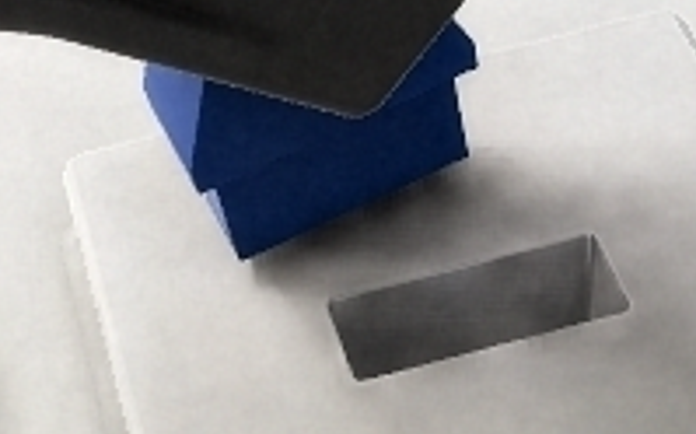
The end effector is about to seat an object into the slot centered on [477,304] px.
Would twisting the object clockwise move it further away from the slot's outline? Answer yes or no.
No

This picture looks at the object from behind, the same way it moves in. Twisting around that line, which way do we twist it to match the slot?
Clockwise.

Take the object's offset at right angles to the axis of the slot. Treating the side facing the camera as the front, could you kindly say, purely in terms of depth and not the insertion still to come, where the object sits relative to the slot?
Behind it

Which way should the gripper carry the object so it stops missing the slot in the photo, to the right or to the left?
It should carry it to the right.

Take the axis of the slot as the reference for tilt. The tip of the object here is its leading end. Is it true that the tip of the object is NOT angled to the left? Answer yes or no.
yes

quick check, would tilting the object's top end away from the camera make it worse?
no

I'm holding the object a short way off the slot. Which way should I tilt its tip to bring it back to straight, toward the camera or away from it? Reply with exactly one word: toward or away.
toward
